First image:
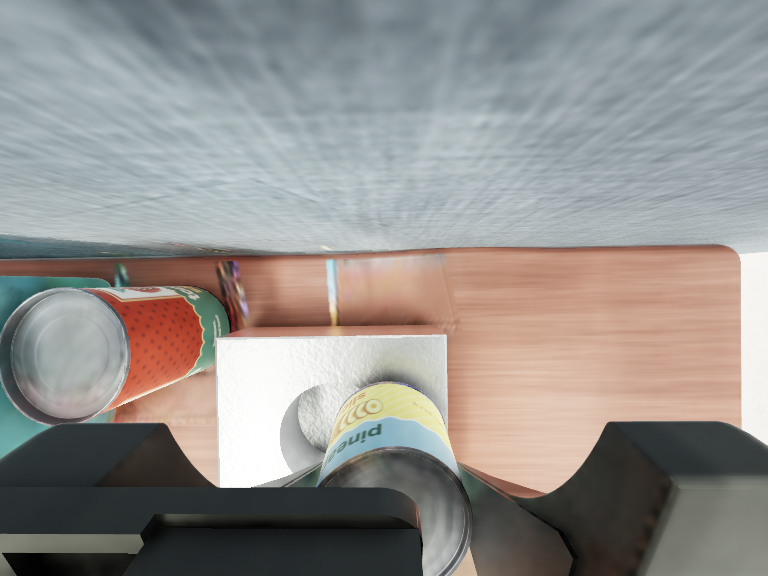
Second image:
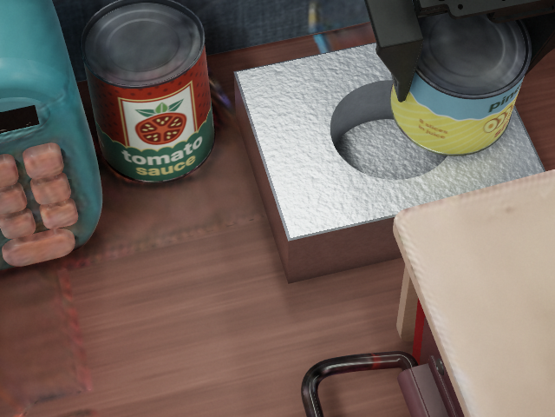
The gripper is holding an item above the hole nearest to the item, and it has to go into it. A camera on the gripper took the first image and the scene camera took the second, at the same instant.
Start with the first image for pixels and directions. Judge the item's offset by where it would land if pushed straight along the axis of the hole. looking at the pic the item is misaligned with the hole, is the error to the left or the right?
to the right
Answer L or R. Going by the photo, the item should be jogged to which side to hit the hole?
L
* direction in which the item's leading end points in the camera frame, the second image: [-0.03, 0.46, 0.89]
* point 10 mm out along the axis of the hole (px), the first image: (330, 446)
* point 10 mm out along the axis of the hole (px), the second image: (393, 116)
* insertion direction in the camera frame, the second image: [0.01, 0.56, 0.83]
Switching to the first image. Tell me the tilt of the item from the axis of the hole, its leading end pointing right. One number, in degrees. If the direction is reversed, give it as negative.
-2
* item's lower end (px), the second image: (450, 103)
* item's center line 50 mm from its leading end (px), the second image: (465, 49)
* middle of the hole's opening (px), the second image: (392, 128)
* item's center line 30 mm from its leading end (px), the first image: (389, 475)
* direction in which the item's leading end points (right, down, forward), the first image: [0.02, -0.14, 0.99]
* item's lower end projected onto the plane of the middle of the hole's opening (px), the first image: (389, 429)
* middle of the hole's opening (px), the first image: (333, 437)
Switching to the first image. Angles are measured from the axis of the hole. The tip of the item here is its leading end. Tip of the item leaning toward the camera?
Yes
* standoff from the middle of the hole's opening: 5.1 mm
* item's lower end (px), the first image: (389, 434)
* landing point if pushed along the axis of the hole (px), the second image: (449, 109)
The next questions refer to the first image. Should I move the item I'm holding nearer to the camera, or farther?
I should move it farther.
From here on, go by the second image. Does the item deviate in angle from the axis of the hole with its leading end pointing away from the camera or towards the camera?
away
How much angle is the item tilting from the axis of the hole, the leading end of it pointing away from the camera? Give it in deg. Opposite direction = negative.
6
